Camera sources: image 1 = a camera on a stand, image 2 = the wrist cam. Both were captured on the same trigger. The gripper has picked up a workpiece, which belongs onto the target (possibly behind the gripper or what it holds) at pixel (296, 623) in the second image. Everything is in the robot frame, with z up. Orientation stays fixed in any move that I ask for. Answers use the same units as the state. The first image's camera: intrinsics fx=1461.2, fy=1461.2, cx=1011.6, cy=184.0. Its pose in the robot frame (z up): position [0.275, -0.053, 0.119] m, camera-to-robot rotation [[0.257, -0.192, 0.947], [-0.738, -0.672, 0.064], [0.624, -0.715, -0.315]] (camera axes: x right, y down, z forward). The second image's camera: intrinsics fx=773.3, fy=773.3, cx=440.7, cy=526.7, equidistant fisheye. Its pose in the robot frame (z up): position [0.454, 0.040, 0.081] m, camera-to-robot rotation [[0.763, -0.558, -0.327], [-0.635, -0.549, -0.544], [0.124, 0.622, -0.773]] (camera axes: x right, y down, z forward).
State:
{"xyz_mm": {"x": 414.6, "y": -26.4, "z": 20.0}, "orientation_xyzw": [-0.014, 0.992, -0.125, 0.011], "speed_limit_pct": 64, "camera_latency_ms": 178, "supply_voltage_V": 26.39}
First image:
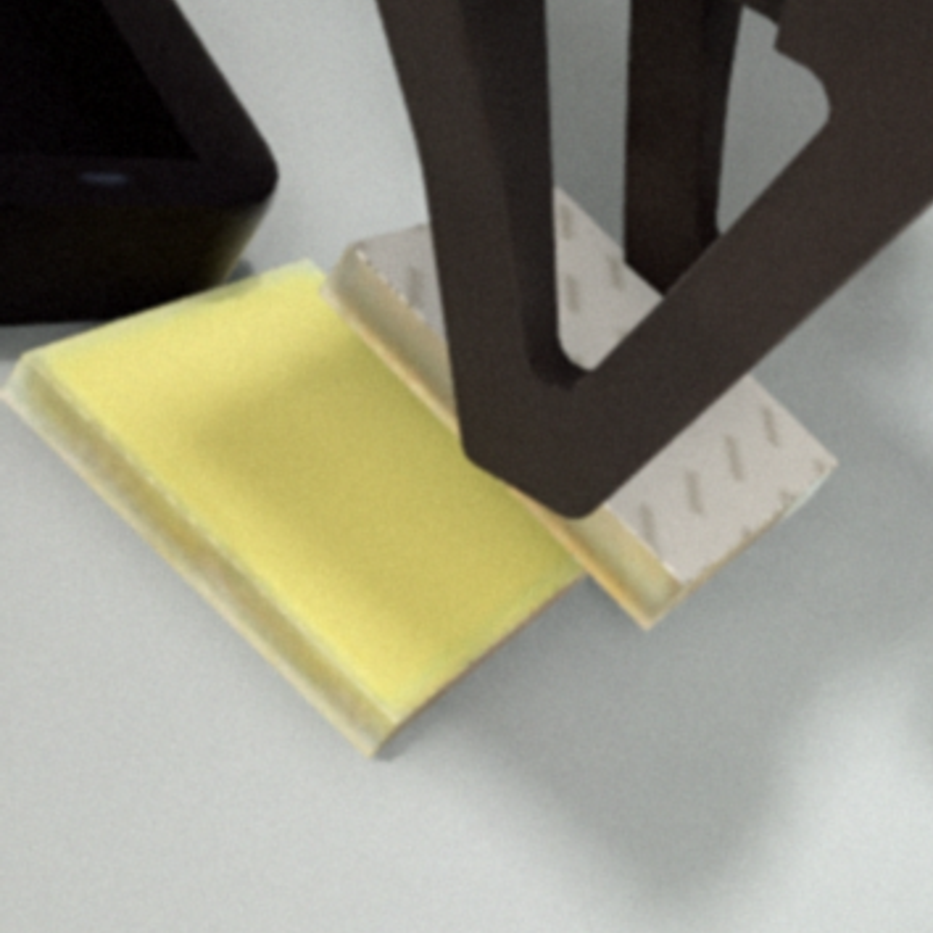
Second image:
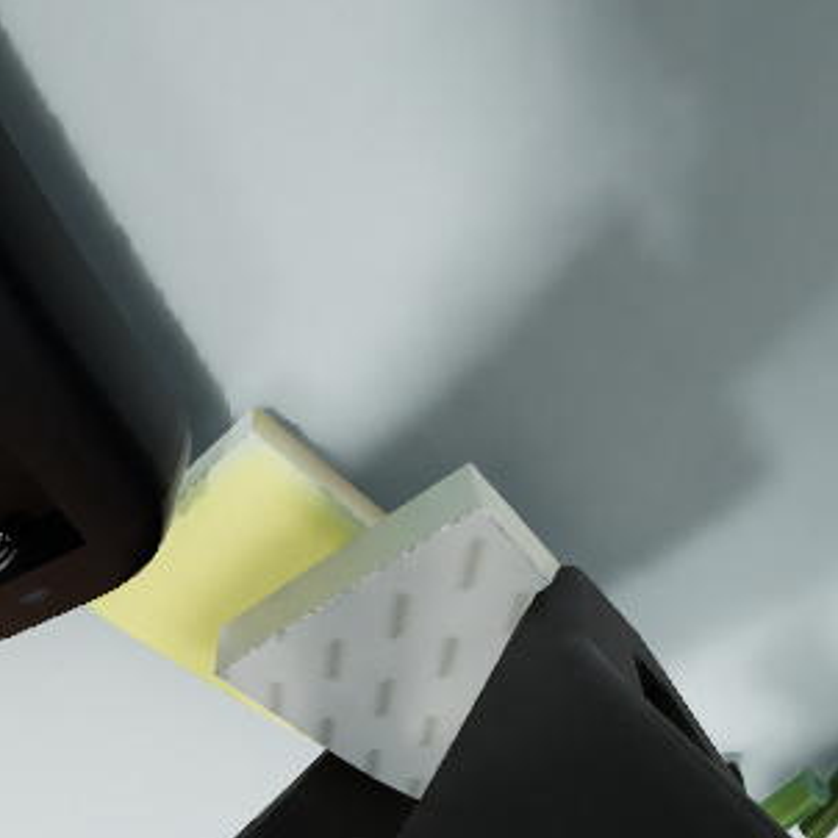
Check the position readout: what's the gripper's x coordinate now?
414.6 mm
